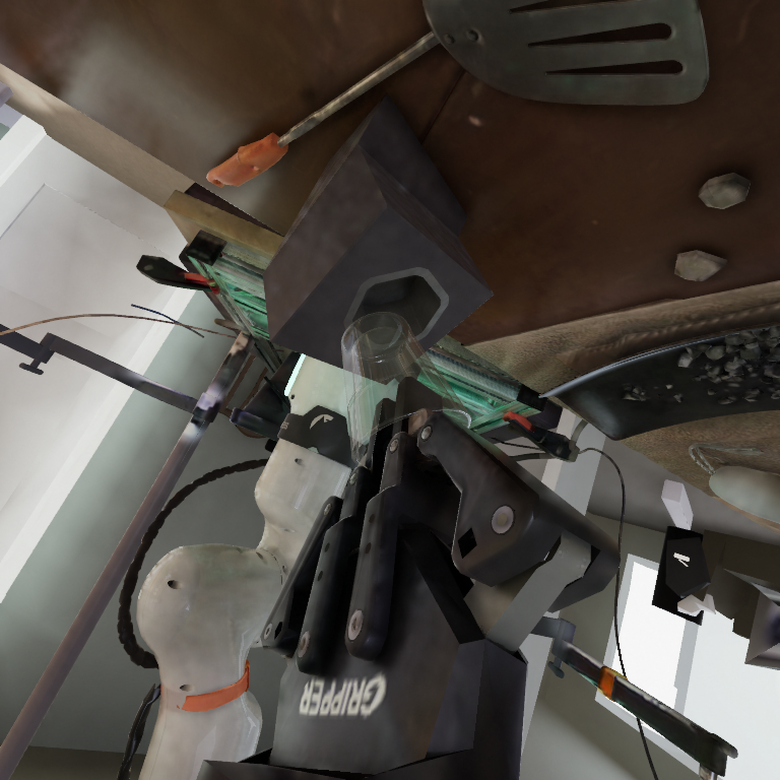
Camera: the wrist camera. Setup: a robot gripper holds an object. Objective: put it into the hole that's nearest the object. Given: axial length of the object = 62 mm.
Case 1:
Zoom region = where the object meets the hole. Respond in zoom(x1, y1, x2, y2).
zoom(240, 250, 450, 460)
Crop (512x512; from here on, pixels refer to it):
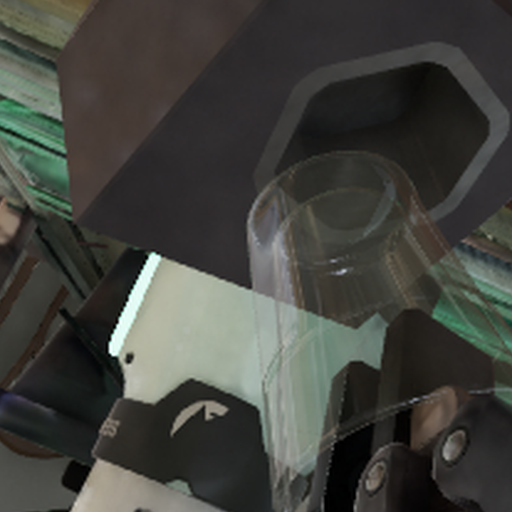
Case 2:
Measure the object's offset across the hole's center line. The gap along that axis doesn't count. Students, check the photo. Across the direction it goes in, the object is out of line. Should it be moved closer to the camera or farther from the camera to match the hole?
Closer
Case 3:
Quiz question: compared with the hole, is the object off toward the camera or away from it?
Away from it
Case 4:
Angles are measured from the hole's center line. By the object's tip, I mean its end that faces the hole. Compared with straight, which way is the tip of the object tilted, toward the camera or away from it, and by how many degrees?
Toward the camera, 4°
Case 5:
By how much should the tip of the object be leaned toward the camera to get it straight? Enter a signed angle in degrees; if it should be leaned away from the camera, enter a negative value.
-4°
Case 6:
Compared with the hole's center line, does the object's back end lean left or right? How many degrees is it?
1 deg right
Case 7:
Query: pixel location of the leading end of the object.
(328, 208)
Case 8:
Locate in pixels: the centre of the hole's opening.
(383, 153)
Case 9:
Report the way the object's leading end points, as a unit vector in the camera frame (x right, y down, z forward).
[-0.29, -0.82, 0.50]
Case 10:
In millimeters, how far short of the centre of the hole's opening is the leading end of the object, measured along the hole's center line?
4 mm
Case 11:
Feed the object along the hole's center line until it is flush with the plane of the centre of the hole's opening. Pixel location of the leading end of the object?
(324, 196)
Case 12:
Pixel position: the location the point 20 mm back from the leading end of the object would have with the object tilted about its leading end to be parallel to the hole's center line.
(351, 279)
